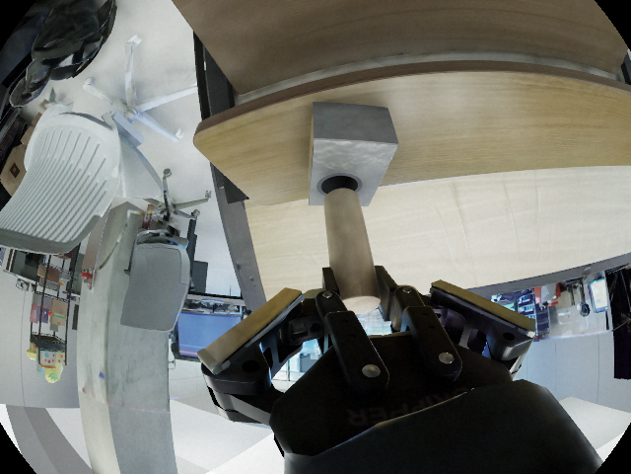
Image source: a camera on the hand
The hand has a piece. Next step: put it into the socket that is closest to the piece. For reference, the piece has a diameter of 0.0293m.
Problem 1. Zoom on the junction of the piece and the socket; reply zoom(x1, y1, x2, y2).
zoom(250, 120, 490, 360)
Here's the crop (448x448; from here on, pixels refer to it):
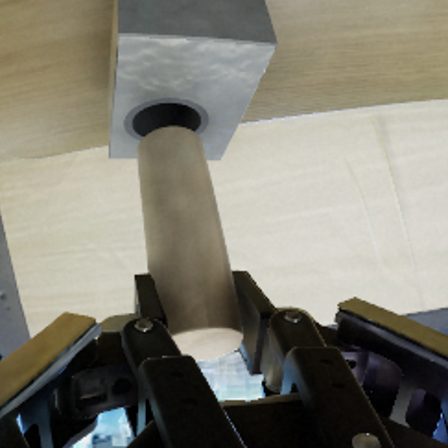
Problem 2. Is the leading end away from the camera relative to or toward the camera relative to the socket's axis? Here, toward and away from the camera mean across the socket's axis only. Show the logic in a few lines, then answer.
Leading end at (170, 150), socket at (166, 123)
Gap along the axis ≈ 12.7 mm
Pushed straight in, it lands at (168, 126)
Its miss has a component of 3.1 px away from the camera
Scale that way ≈ 1.22 px/mm
Offset = 3.1 / 1.22 = 2.5 mm
Answer: away
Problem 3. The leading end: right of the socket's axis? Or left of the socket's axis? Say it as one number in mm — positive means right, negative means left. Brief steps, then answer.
Leading end at (170, 150), socket at (166, 123)
Gap along the axis ≈ 12.7 mm
Pushed straight in, it lands at (168, 126)
Its miss has a component of 1.2 px right
Scale that way ≈ 2.25 px/mm
Offset = 1.2 / 2.25 = 0.5 mm
Answer: 0.5
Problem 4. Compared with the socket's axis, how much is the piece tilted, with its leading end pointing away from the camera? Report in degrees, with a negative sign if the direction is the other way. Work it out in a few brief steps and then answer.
If it were straight, the piece would be seen about 60° from end-on
It's seen about 45° from end-on
Its back end leans 60 - 45 = 15° toward the camera, so its leading end points away from the camera
Answer: 15
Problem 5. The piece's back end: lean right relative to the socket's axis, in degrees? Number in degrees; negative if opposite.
4
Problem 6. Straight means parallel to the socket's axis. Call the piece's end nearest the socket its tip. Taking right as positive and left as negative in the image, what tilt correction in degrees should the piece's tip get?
4°
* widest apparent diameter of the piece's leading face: 67 px
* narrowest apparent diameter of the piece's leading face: 48 px
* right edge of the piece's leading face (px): (203, 146)
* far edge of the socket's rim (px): (168, 140)
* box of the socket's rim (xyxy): [131, 102, 201, 140]
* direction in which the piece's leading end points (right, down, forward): [-0.05, -0.79, 0.61]
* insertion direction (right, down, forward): [-0.02, -0.93, 0.37]
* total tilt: 16°
